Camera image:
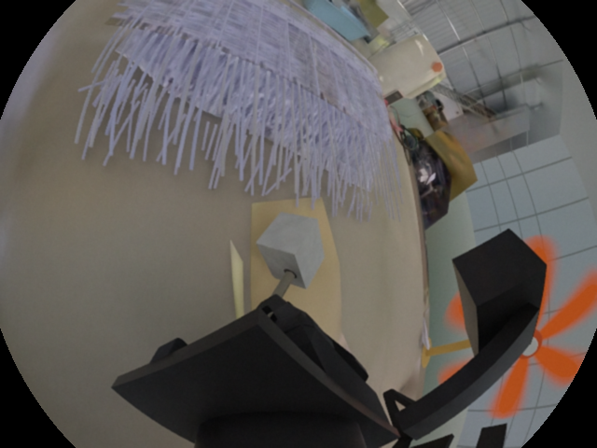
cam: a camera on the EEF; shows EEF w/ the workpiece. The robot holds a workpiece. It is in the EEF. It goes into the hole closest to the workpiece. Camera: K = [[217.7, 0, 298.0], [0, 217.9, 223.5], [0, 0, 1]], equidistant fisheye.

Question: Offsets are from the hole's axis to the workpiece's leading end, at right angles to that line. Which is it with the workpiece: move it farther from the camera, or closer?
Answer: Move it farther from the camera, 7 mm.
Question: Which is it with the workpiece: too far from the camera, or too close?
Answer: Too close to the camera, 7 mm.
